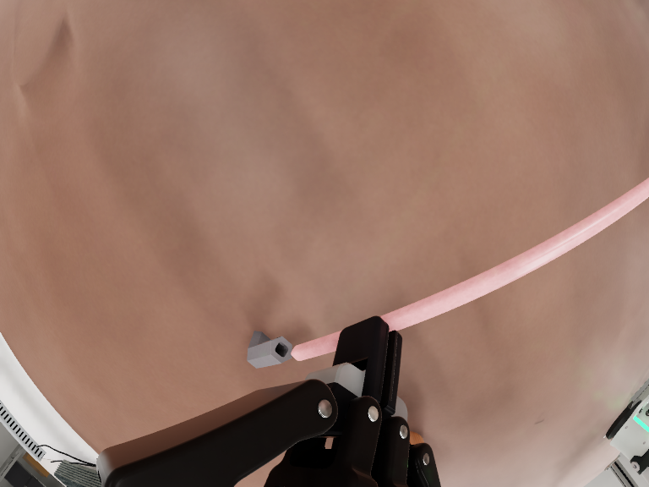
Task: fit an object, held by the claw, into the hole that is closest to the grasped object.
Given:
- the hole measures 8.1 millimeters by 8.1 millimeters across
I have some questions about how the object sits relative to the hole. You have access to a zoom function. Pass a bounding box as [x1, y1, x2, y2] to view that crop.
[240, 300, 340, 400]
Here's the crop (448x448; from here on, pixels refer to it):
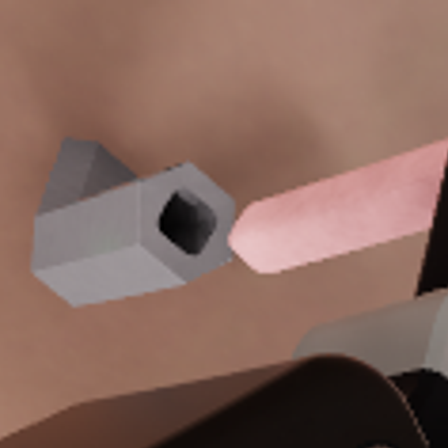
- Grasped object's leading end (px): [248, 241]
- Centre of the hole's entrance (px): [187, 221]
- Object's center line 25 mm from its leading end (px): [393, 198]
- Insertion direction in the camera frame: [-0.64, 0.44, 0.63]
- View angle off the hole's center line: 34°
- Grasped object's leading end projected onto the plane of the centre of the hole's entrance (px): [170, 261]
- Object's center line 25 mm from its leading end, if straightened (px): [379, 205]
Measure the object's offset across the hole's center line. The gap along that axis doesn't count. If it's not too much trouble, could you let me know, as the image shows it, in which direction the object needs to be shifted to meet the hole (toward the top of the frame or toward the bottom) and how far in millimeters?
Toward the top of the frame, 5 mm
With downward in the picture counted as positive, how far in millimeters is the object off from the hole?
+5 mm
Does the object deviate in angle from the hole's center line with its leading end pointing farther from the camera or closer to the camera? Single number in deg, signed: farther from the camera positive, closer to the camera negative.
-6
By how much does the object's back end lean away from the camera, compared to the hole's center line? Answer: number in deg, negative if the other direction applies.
6
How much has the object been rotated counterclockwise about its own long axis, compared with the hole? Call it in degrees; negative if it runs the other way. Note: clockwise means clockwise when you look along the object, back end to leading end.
-3
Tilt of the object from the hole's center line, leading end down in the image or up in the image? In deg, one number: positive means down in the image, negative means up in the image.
1
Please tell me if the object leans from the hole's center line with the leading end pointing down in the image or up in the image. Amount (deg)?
Down, 1°
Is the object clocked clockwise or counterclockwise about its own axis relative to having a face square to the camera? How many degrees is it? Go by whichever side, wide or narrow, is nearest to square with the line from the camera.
Counterclockwise, 36°
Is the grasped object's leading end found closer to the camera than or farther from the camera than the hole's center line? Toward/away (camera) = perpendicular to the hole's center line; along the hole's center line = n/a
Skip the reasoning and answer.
Closer
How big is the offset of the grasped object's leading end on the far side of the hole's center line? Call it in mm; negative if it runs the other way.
-5
